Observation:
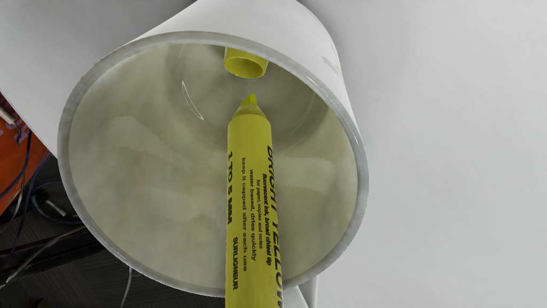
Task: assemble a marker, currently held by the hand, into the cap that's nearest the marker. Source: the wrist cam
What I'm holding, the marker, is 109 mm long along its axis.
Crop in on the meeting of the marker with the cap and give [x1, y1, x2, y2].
[180, 40, 310, 170]
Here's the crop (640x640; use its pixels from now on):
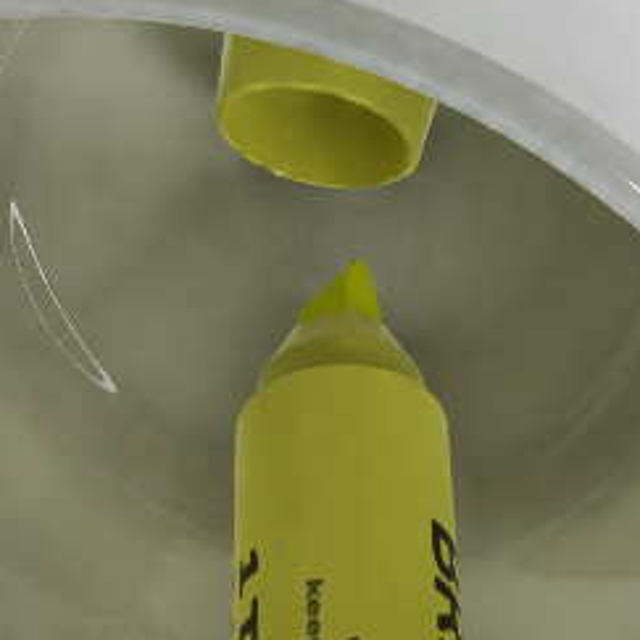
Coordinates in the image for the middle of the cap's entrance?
(316, 138)
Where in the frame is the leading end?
(342, 270)
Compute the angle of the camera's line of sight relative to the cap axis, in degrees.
62
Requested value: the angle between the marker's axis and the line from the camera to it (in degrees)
48
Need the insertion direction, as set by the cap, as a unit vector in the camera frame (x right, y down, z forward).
[0.18, -0.93, 0.33]
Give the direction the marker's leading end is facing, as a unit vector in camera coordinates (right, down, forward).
[-0.05, -0.81, 0.58]
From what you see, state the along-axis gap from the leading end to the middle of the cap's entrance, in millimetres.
7
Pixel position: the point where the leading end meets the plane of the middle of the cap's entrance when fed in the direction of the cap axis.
(359, 194)
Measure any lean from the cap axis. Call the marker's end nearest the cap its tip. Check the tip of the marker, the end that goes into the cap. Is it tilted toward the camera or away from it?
Away from it
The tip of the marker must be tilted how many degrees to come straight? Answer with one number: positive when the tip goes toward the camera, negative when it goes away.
+18°
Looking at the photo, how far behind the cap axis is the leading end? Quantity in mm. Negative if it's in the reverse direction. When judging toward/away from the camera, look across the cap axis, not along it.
8
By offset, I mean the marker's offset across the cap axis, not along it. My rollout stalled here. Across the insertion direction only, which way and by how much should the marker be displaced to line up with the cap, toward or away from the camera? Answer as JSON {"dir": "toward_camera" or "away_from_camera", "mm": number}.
{"dir": "toward_camera", "mm": 8}
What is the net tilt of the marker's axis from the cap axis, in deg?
20
